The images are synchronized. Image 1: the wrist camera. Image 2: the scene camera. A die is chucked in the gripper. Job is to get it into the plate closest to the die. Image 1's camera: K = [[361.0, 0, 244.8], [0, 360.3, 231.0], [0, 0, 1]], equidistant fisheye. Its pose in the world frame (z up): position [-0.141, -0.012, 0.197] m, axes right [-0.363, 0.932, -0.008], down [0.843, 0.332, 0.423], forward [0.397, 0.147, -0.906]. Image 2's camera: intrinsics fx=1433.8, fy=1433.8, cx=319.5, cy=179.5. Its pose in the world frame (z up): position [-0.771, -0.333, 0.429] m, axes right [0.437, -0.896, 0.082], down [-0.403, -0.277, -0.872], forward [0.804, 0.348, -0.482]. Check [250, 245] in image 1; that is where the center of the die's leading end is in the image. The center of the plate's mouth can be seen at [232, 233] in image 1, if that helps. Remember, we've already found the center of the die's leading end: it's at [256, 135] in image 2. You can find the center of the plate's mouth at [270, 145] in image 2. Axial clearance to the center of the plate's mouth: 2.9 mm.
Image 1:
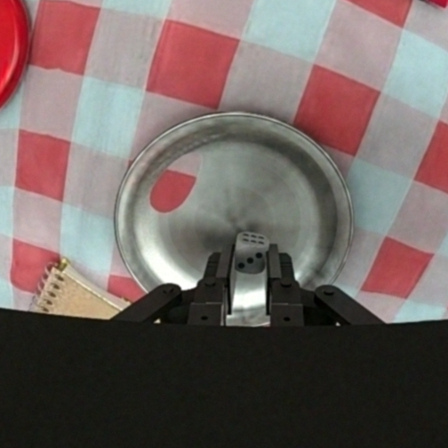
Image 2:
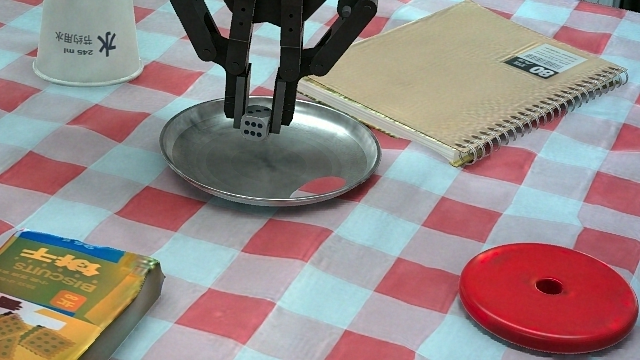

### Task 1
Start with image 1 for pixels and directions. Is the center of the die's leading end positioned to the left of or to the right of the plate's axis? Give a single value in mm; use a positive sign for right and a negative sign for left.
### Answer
10

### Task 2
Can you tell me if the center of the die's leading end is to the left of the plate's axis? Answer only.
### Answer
no

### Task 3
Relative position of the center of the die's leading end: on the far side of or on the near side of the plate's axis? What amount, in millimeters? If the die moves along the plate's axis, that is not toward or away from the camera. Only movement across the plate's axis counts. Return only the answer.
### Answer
far side, 6 mm

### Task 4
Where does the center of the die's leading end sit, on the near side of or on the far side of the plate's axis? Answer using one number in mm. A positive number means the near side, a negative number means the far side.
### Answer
-6
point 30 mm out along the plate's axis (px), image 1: [230, 259]
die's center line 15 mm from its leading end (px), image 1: [250, 258]
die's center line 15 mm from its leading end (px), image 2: [258, 113]
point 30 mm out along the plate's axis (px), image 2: [273, 102]
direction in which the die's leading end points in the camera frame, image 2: [-0.11, 0.87, 0.49]
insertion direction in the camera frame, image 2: [-0.08, 0.87, 0.48]
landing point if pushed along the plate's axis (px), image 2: [255, 139]
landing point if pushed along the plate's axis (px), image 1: [250, 243]

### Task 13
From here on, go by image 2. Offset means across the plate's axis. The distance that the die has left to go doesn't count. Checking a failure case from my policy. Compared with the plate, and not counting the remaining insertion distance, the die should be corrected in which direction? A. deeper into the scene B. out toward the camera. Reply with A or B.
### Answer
B

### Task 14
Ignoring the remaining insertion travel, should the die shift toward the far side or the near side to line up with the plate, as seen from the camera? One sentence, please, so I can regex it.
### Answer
It should shift toward the near side.
